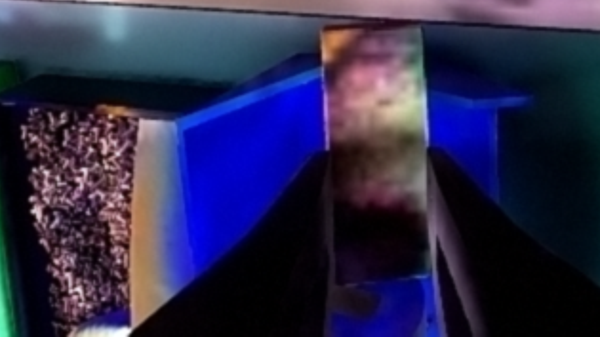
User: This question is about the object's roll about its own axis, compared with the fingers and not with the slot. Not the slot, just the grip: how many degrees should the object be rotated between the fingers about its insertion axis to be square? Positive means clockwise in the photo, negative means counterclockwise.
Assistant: 6°

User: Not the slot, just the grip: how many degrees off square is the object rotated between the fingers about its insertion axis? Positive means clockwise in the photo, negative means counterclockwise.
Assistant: -6°

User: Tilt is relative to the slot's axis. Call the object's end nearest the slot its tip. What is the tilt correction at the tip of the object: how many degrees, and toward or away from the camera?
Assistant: 5° away from the camera

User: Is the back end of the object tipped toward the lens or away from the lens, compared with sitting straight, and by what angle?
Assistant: Away from the lens, 5°

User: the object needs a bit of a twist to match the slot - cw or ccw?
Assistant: cw

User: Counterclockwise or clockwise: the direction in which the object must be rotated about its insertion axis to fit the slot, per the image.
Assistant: clockwise

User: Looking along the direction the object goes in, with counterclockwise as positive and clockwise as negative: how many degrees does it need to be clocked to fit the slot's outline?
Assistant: -24°

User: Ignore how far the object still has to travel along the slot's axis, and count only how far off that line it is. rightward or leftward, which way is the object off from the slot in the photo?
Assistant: rightward

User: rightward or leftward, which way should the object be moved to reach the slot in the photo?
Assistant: leftward

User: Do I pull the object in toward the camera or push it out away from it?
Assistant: Push it out away from the camera, 5.0 mm.

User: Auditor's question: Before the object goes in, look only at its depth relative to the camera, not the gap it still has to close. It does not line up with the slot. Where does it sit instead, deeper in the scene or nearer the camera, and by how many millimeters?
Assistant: Nearer the camera, 5.0 mm

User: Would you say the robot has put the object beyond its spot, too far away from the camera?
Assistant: No
